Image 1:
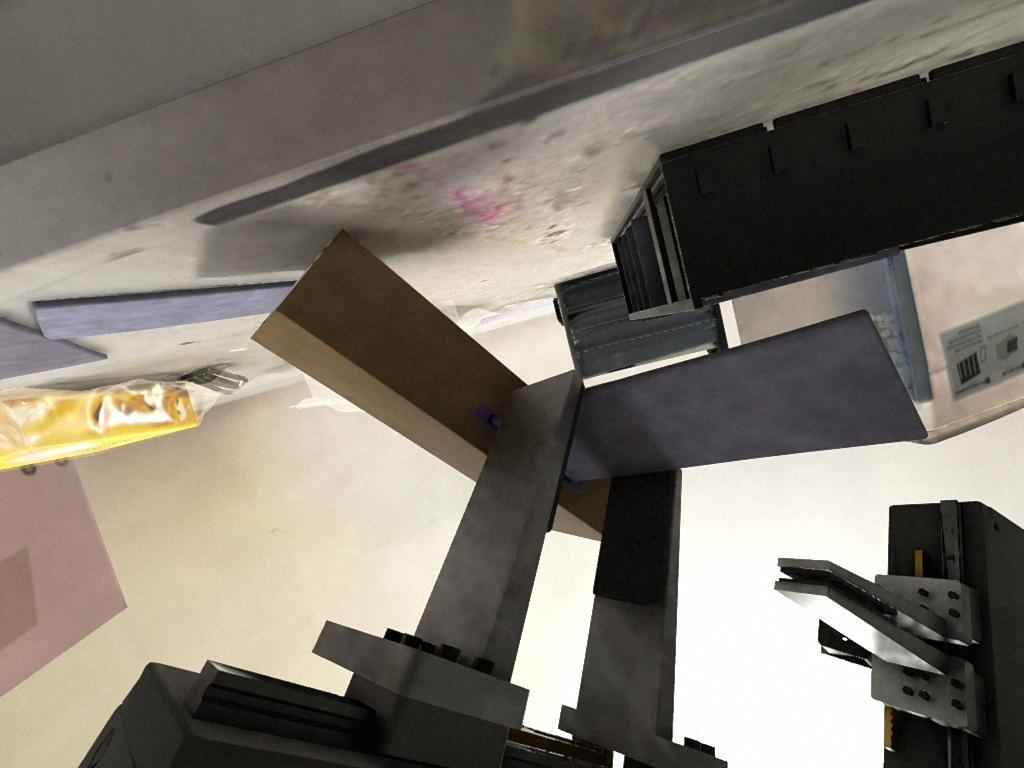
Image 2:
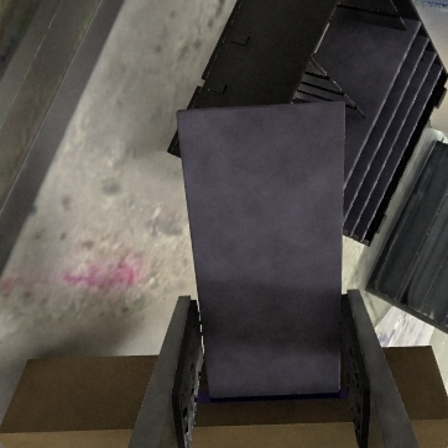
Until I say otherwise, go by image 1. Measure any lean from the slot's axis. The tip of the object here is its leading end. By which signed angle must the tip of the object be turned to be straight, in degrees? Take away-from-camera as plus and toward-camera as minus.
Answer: +4°
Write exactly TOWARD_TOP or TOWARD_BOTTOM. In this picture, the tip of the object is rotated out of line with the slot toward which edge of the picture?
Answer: TOWARD_BOTTOM
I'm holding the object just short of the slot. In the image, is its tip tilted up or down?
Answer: Down
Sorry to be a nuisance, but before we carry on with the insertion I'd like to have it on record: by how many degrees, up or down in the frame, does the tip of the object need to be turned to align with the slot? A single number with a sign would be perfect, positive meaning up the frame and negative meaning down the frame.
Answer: +9°
